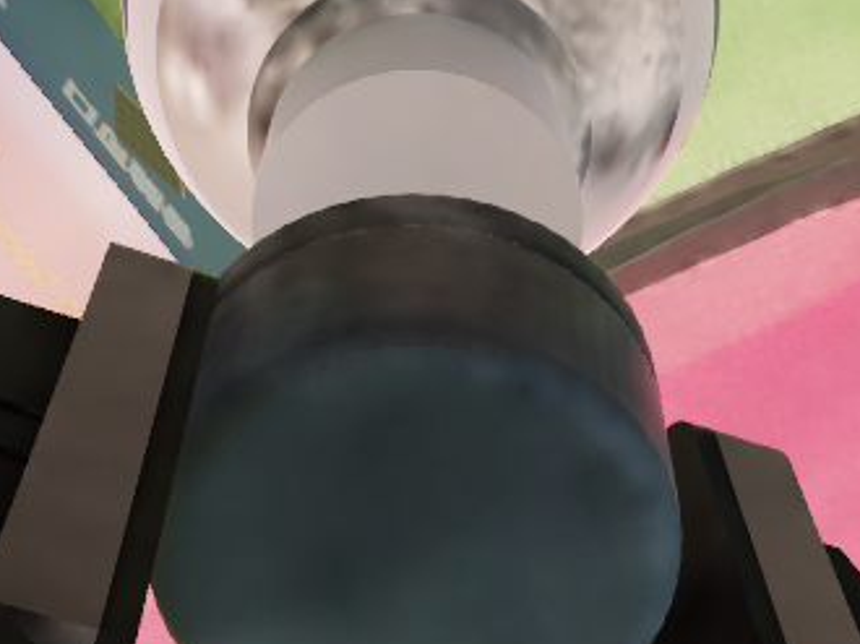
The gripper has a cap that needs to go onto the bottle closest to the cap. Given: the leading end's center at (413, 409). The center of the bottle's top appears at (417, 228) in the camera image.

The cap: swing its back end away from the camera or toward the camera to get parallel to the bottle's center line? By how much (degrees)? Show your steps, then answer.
Leading end at (413, 409)
10 mm back along its center line: (414, 498)
If it were straight, that would be at (412, 491)
The difference has a component of 6.4 px away from the camera
At about 14.05 px/mm, that's 6.4 / 14.05 = 0.5 mm
Its back end leans asin(0.5 / 10) = 3° that way, so its leading end points toward the camera
Answer: Toward, 3°
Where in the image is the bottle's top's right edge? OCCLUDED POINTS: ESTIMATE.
(584, 231)
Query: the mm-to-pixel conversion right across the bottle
12.3
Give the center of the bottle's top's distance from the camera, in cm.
13.8 cm
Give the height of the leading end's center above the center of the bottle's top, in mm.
29.6 mm
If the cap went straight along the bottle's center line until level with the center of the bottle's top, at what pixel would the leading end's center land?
(416, 227)
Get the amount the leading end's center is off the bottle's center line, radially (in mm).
0.1 mm
